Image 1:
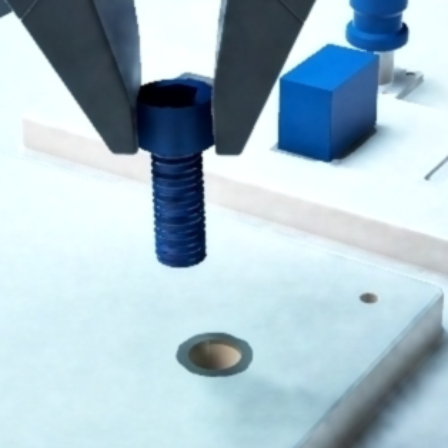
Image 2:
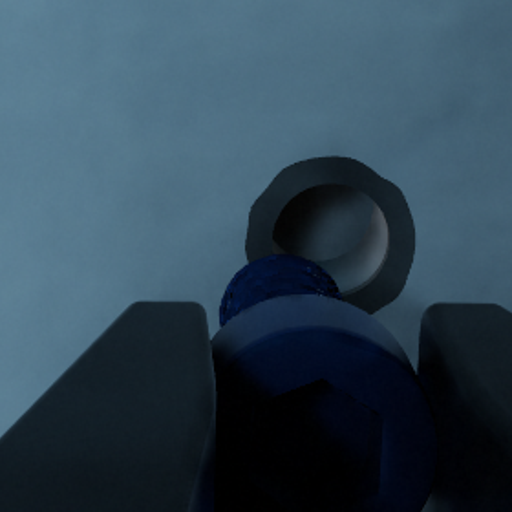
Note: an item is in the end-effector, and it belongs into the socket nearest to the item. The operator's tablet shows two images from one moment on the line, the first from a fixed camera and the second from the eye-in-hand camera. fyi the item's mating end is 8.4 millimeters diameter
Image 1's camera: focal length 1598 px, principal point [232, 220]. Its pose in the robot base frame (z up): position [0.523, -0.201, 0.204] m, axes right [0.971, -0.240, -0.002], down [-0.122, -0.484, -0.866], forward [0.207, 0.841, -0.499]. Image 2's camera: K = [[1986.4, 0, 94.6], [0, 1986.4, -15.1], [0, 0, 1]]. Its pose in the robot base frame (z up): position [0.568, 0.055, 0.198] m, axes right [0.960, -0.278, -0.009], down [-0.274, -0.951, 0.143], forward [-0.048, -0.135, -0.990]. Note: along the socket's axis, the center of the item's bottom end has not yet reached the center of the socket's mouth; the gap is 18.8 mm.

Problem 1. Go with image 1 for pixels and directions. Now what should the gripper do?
Swing the item's rear end 5° to the near side, pivoting on its leading end. Move the item 5.3 mm right and 0.6 mm to the near side. Then push it straight in.
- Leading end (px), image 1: [180, 256]
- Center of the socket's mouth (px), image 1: [214, 354]
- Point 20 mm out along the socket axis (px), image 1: [213, 251]
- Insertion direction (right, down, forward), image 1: [0.00, 0.87, 0.50]
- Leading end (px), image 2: [281, 313]
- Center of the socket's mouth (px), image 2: [330, 240]
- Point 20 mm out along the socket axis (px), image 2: [364, 323]
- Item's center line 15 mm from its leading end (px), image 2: [298, 373]
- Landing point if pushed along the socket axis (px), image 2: [260, 237]
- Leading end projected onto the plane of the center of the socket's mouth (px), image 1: [183, 352]
